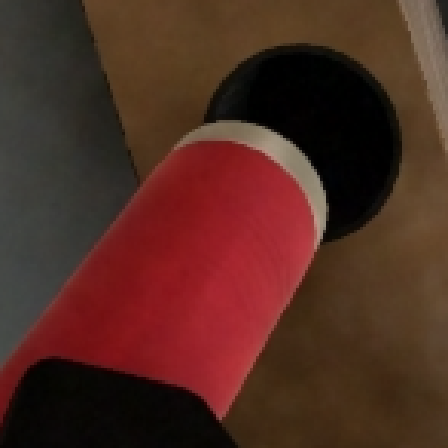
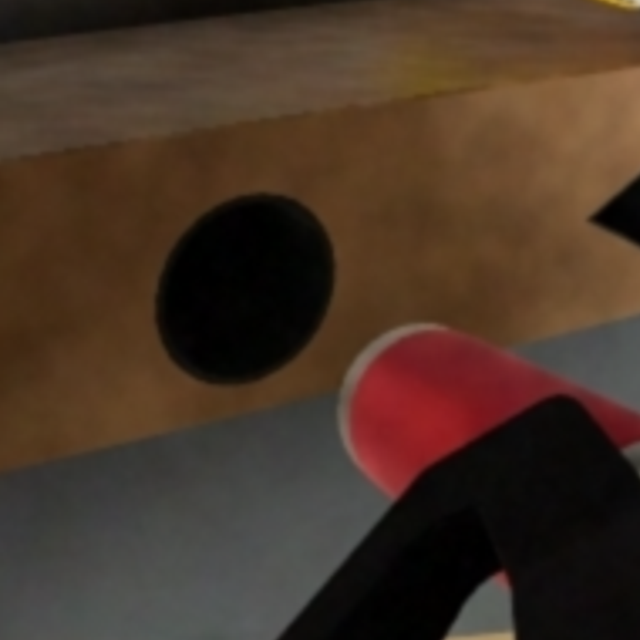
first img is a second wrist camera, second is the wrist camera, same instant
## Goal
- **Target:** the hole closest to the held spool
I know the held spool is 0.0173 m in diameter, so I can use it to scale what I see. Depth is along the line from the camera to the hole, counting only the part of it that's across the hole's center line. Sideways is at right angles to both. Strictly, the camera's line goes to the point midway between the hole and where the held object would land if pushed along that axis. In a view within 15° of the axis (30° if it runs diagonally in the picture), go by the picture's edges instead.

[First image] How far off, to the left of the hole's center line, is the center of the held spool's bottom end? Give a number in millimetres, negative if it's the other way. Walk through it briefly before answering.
Leading end at x=245, y=196, hole at x=301, y=145
Gap along the axis ≈ 34.7 mm
Pushed straight in, it lands at x=296, y=142
Its miss has a component of 4.7 px left
Scale that way ≈ 8.5 px/mm
Offset = 4.7 / 8.5 = 0.6 mm
=> 0.6
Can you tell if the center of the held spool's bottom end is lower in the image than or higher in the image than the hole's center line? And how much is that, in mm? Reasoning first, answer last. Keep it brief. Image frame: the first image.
Leading end at x=245, y=196, hole at x=301, y=145
Gap along the axis ≈ 34.7 mm
Pushed straight in, it lands at x=296, y=142
Its miss has a component of 2.4 px toward the top of the picture
Scale that way ≈ 8.56 px/mm
Offset = 2.4 / 8.56 = 0.3 mm
=> higher, 0.3 mm
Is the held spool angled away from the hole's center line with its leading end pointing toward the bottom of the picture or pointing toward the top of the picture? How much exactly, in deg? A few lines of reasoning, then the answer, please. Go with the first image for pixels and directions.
Leading end at x=245, y=196
20 mm back along its center line: x=174, y=304
If it were straight, that would be at x=207, y=237
The difference has a component of 71.3 px toward the bottom of the picture
At about 11.24 px/mm, that's 71.3 / 11.24 = 6.3 mm
Its tail end leans asin(6.3 / 20) = 18° that way, so its leading end points toward the top of the picture
=> up, 18 deg
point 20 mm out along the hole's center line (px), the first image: x=274, y=174
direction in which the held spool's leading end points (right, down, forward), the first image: [0.32, -0.39, 0.86]
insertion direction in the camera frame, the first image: [0.18, -0.08, 0.98]
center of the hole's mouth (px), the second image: x=247, y=291
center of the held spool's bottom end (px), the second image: x=418, y=406
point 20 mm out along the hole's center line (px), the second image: x=337, y=356
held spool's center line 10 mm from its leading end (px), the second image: x=451, y=427
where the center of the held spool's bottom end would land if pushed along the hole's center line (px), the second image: x=250, y=286
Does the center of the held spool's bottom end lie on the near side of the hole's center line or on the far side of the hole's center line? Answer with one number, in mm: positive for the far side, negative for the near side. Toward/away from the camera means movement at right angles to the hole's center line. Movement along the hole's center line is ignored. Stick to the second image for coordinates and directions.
0.0
